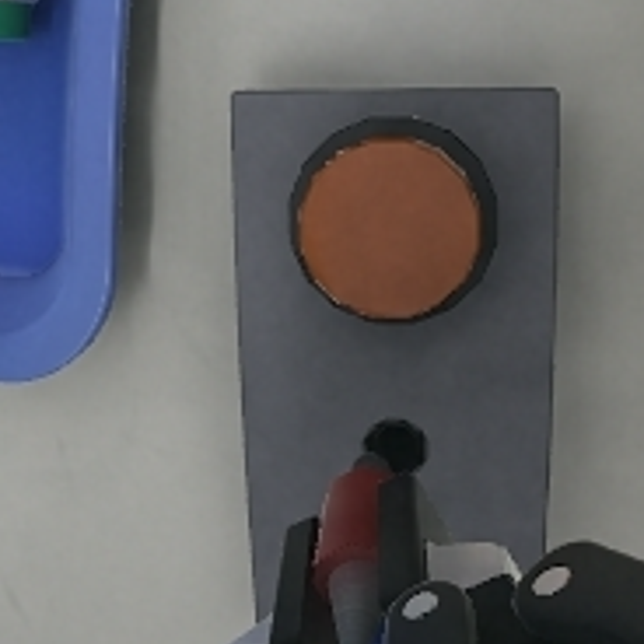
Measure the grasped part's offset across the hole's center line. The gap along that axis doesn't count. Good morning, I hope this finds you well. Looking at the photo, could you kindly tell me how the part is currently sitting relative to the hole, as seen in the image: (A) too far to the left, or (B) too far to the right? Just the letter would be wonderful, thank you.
A
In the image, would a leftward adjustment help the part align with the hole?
No
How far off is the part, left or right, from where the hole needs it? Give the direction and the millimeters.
5 mm left
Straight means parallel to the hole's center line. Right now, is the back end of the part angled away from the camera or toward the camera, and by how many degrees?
Away from the camera, 3.0 degrees
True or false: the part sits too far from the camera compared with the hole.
False
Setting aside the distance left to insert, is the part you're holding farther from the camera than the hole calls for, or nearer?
Nearer
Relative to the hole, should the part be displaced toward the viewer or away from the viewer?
Away from the viewer
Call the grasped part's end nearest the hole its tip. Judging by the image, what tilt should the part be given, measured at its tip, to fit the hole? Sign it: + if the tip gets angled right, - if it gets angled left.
3.5°
